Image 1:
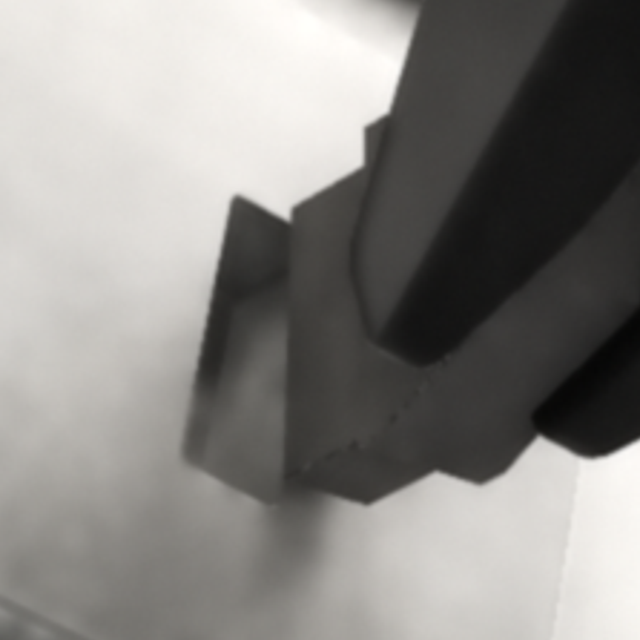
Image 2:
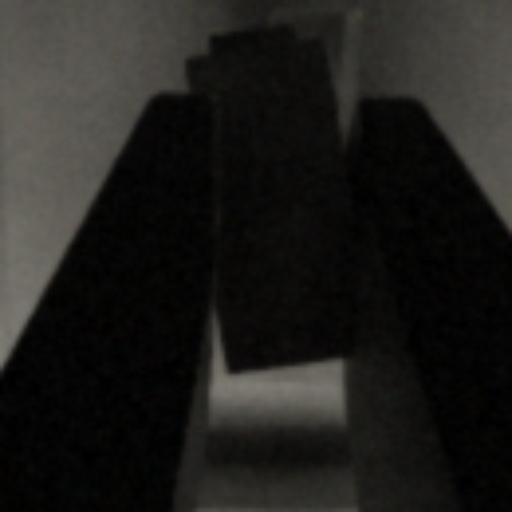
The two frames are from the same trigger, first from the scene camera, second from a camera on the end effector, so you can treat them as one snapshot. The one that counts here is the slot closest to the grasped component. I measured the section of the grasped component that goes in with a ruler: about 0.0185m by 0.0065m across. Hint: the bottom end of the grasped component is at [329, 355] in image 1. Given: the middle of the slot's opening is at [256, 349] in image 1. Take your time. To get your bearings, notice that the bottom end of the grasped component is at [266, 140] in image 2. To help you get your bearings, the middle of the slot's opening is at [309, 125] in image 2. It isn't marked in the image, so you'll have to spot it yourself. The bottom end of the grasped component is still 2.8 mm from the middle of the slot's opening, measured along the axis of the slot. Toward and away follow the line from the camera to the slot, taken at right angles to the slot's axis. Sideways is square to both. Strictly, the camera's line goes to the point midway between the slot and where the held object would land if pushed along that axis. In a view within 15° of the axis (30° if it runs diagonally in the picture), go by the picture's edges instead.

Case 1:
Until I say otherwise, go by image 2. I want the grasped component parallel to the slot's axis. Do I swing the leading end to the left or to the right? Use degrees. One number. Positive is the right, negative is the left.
0.2

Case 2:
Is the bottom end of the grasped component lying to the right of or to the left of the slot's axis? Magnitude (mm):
3.6 mm left

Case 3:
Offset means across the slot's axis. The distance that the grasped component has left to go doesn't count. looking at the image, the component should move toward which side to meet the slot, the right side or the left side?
the right side

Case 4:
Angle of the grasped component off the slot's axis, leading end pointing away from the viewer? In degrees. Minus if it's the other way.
0.8

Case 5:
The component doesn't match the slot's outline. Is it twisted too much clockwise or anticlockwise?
anticlockwise

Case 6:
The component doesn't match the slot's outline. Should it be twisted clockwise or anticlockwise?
clockwise
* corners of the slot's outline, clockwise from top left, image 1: [233, 191], [329, 244], [278, 510], [179, 458]
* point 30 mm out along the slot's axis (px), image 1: [559, 176]
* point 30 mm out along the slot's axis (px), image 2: [353, 311]
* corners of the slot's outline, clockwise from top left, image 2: [269, 8], [364, 12], [346, 234], [257, 232]
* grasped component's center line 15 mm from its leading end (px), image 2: [278, 220]
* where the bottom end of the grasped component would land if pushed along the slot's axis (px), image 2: [264, 127]
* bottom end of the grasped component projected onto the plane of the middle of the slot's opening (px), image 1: [303, 370]
